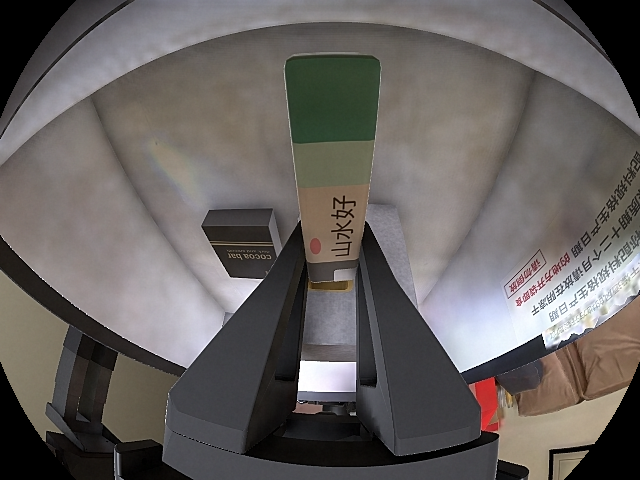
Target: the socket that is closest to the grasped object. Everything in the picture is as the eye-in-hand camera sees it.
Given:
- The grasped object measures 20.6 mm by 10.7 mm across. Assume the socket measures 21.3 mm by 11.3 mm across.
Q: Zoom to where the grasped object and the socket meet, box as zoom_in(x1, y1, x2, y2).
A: zoom_in(240, 100, 470, 330)
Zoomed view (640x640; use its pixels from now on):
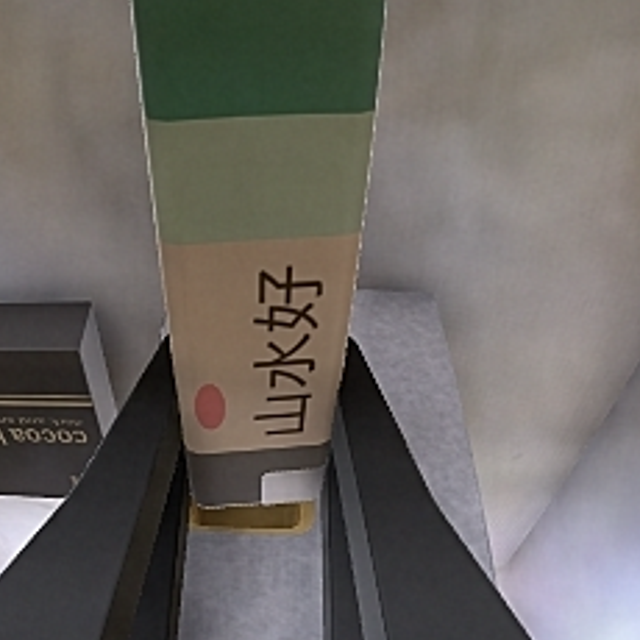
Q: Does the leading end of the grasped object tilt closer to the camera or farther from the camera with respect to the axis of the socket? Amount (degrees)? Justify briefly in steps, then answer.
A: If it were straight, the grasped object would be seen about 32° from end-on
It's seen about 32° from end-on
Its back end leans 32 - 32 = 0°
Answer: 0°
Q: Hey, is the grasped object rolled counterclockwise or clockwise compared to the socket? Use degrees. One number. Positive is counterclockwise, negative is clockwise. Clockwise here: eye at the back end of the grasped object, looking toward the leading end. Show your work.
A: Across its leading end, its midline runs from (194, 488) to (318, 478)
Matched to the socket, that would run from (194, 482) to (318, 484)
So it's rolled about 7° counterclockwise
Answer: 7
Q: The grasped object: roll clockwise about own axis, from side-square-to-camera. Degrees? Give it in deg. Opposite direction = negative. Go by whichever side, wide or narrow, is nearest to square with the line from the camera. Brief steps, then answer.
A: Across its leading end, its midline runs from (194, 488) to (318, 478)
Square to the camera, that would run from (194, 482) to (318, 484)
So it's rolled about 7° counterclockwise
Answer: -7
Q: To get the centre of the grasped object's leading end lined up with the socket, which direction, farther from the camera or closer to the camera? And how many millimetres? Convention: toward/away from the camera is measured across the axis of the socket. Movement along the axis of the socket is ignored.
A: Farther, 6.7 mm
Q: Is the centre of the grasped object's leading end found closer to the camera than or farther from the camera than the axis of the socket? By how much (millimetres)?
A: Closer, 6.7 mm
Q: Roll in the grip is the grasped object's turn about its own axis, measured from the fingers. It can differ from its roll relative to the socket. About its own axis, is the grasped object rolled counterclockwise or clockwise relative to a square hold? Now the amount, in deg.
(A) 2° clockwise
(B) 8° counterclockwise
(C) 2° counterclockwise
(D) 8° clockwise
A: B
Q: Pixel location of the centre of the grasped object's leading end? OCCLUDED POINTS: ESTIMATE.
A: (256, 483)
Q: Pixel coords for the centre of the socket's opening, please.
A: (246, 501)
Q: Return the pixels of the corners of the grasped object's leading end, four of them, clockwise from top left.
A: (193, 463), (313, 453), (322, 503), (196, 514)
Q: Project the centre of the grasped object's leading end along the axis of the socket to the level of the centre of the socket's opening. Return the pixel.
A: (255, 533)
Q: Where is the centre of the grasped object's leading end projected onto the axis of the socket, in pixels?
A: (246, 448)
